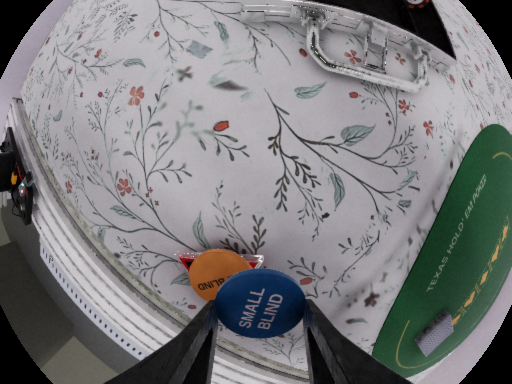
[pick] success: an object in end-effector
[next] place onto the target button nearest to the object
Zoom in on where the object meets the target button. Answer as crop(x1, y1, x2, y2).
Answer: crop(130, 114, 400, 384)
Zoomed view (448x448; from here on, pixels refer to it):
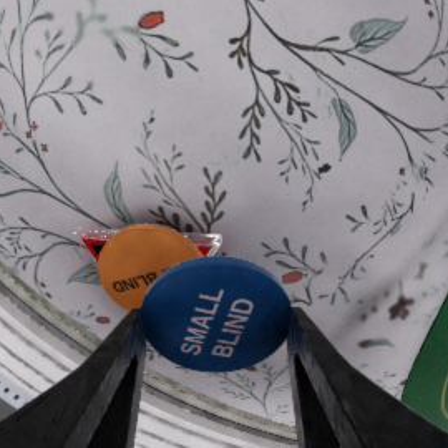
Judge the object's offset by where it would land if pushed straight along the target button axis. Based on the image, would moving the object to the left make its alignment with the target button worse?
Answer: No
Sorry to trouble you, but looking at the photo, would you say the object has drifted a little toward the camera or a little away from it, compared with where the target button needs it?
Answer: toward
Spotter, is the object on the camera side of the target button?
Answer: Yes
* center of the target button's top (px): [150, 278]
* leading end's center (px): [216, 316]
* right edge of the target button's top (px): [207, 290]
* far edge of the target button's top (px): [144, 318]
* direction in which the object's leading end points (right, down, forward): [0.02, -0.12, 0.99]
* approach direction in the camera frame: [0.04, -0.13, 0.99]
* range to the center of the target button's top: 14.3 cm
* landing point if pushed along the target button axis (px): [218, 269]
